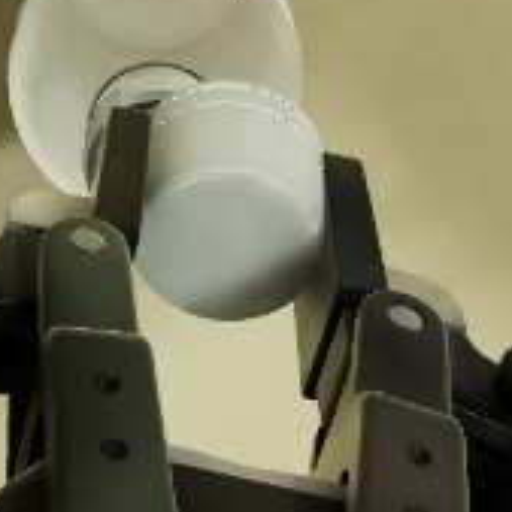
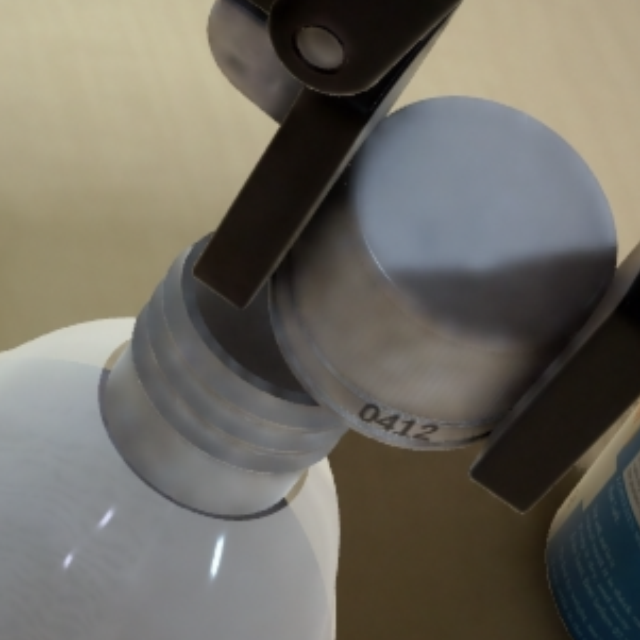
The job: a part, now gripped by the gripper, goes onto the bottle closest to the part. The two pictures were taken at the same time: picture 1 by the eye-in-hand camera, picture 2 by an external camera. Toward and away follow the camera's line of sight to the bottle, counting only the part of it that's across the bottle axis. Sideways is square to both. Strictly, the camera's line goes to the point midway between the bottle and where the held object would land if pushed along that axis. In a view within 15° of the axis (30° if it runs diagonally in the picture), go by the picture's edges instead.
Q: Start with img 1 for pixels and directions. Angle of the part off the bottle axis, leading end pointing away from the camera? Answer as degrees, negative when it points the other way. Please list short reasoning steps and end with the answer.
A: If it were straight, the part would be seen about 21° from end-on
It's seen about 36° from end-on
Its back end leans 36 - 21 = 15° farther from the camera, so its leading end points closer to the camera
=> -15
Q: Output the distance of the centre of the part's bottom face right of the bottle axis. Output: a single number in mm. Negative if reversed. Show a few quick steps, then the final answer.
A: Leading end at [228, 159], bottle at [157, 168]
Gap along the axis ≈ 4.9 mm
Pushed straight on, it lands at [226, 150]
Its miss has a component of 70.8 px right
Scale that way ≈ 5.69 px/mm
Offset = 70.8 / 5.69 = 12.4 mm
=> 12.4
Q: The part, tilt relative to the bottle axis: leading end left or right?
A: right
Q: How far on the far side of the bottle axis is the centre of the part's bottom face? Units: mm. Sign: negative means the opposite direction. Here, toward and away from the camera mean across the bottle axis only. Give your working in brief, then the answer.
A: Img 1: leading end at [228, 159], bottle at [157, 168]
Img 2: leading end at [407, 316], bottle at [284, 313]
Let g be the gap along the axis, d the offset away from img 1's camera, and s the offset to the right in img 1
s ≈ 12.4 mm
In img 1 it looks -1.3 mm out along the axis: 0.35 g + 0.93 d - 0.08 s = -1.3
In img 2 it looks 7.6 mm out along the axis: 0.75 g - 0.63 d + 0.21 s = 7.6
Solving: g = 4.8 mm, d = -2.2 mm
=> -2.2
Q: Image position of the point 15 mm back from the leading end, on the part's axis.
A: [226, 215]
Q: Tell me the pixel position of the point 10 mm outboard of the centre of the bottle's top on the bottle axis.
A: [157, 190]
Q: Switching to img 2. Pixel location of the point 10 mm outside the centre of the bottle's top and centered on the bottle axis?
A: [326, 256]
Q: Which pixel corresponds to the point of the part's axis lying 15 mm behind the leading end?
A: [457, 253]
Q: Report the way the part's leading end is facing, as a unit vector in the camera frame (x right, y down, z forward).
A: [-0.25, 0.46, 0.85]
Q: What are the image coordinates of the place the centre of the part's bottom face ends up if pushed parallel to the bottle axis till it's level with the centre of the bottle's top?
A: [386, 342]
